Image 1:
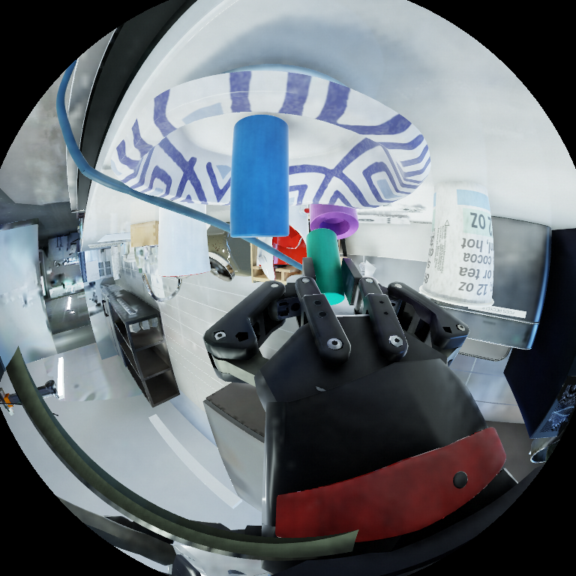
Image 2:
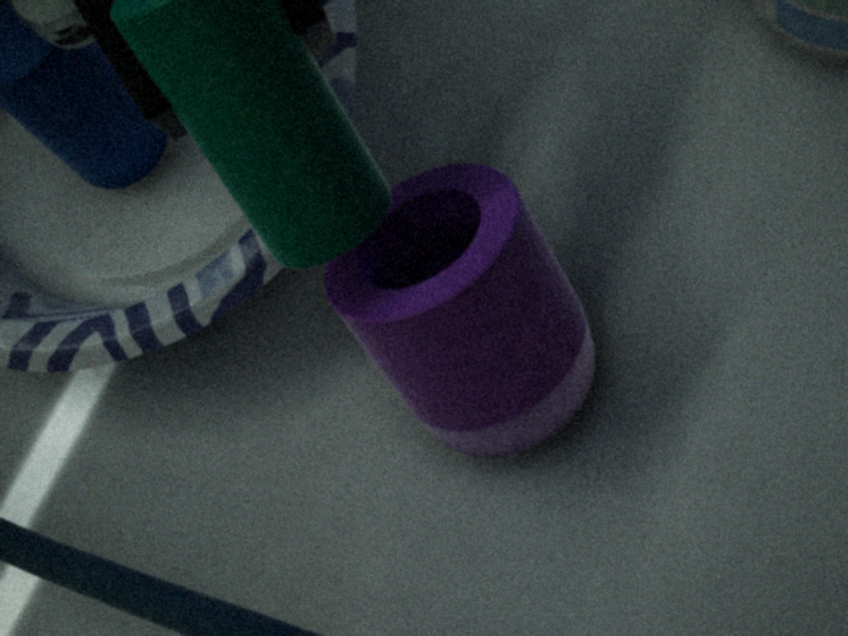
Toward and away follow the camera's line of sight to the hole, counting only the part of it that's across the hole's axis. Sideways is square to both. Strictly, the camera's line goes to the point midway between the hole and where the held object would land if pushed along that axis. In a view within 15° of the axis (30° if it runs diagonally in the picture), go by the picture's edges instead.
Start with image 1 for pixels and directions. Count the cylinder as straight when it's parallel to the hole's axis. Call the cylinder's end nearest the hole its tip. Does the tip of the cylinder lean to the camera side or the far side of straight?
It leans to the far side, by 5.4°.
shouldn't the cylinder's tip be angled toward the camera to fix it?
yes
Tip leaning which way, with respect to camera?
Away from the camera.
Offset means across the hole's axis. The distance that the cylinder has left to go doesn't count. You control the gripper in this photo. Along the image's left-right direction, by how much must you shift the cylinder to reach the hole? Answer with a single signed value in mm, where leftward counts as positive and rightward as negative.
-13 mm
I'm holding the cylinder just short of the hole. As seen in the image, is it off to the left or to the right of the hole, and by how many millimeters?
To the left, 13 mm
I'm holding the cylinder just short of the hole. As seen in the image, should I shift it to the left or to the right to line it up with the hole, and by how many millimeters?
To the right, 13 mm
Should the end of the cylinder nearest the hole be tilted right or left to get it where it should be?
right
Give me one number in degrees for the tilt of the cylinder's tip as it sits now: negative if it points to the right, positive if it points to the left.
+3.2°
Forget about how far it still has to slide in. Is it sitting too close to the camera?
Yes
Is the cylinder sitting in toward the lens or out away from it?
in
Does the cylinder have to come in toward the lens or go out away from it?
out
